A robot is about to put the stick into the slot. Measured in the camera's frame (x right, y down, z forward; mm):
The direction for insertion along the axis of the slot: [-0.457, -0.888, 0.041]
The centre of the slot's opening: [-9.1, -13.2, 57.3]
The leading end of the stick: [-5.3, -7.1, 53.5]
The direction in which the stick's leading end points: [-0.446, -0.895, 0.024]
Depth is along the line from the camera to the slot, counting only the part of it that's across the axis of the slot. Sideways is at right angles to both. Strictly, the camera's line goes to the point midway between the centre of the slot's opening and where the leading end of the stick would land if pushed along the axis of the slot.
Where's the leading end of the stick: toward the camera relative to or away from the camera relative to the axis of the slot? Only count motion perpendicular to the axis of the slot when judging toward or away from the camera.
Toward
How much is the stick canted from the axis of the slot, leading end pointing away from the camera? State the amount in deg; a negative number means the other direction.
-1
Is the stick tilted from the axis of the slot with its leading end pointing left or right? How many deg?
Right, 1 degree
